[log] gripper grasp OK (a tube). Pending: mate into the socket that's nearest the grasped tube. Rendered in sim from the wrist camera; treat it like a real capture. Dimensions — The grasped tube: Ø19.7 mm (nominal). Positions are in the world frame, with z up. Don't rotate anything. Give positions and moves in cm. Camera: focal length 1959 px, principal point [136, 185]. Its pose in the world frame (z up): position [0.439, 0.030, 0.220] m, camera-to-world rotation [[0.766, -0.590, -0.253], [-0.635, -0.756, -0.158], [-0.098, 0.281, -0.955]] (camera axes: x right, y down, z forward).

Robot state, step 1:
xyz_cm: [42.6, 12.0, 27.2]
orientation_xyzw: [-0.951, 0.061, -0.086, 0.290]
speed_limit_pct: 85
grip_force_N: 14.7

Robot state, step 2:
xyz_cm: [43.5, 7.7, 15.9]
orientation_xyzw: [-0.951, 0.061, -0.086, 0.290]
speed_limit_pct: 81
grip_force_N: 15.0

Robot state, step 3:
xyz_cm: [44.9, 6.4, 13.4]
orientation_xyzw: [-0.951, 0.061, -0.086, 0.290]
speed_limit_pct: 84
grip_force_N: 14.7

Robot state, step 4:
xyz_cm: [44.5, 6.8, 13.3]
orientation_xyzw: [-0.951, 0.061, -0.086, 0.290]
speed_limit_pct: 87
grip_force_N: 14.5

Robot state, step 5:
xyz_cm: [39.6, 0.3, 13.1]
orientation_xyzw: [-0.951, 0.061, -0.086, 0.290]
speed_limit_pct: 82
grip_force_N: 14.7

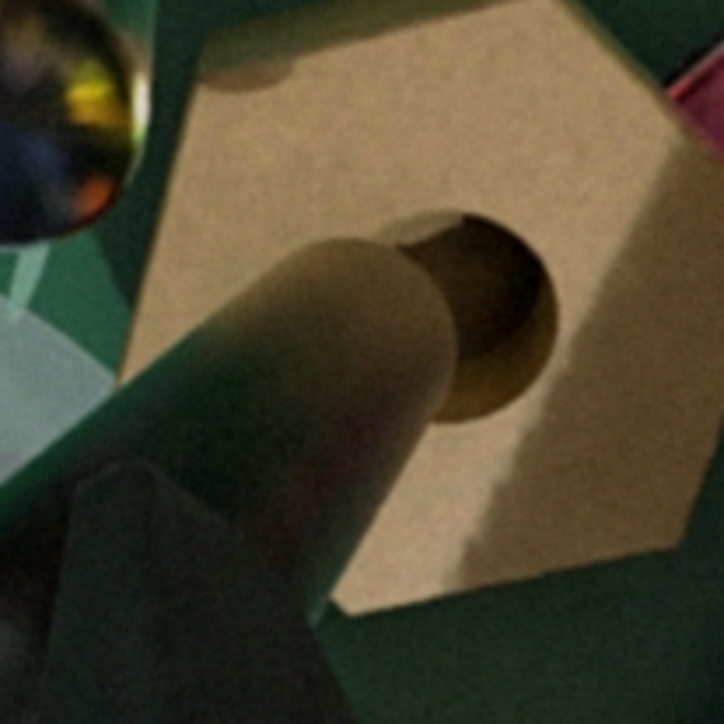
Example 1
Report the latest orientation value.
[-0.951, 0.061, -0.086, 0.290]
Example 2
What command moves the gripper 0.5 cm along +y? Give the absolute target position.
[39.6, 0.8, 13.1]
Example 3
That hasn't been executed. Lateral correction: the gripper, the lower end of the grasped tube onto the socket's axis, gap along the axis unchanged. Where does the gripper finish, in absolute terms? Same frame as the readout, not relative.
[39.9, -0.9, 13.1]
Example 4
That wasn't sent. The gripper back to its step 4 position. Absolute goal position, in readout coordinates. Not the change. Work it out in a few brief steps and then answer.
Now at [39.6, 0.3, 13.1]
Move by [4.9, 6.5, 0.2]
x: 39.6 + 4.9 = 44.5
y: 0.3 + 6.5 = 6.8
z: 13.1 + 0.2 = 13.3
Answer: [44.5, 6.8, 13.3]
